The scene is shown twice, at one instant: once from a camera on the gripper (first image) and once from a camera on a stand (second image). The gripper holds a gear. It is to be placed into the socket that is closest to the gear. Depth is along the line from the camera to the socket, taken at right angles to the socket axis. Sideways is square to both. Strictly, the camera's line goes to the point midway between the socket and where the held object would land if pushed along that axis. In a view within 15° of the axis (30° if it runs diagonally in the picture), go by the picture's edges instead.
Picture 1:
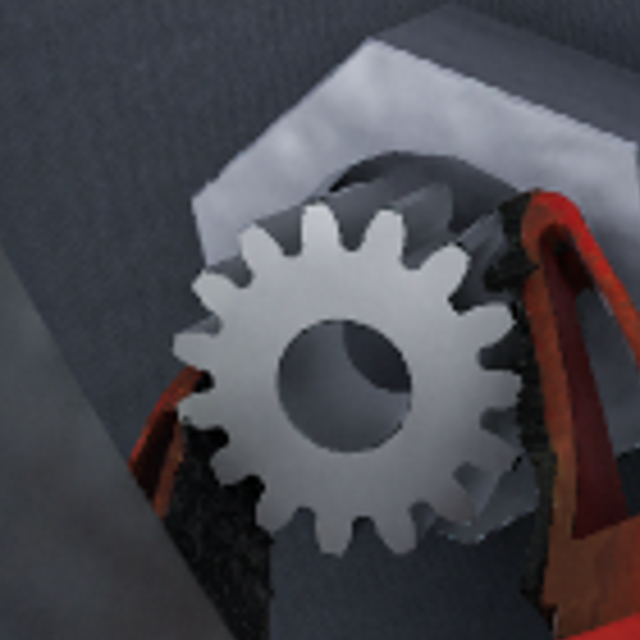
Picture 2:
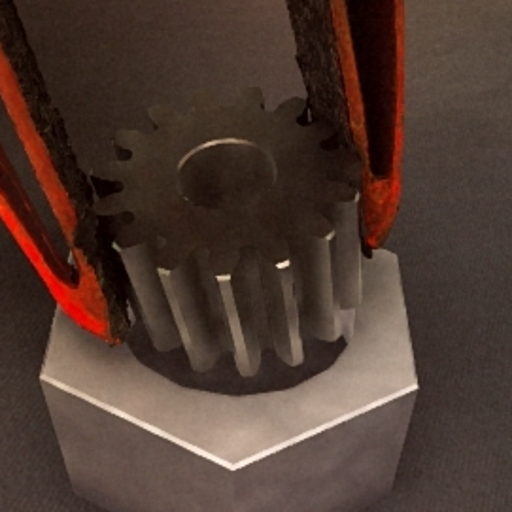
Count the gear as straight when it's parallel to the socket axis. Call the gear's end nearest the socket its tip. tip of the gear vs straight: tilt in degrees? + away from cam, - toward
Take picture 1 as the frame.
+11.7°

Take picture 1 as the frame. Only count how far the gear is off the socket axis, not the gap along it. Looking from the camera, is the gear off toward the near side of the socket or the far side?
Far side
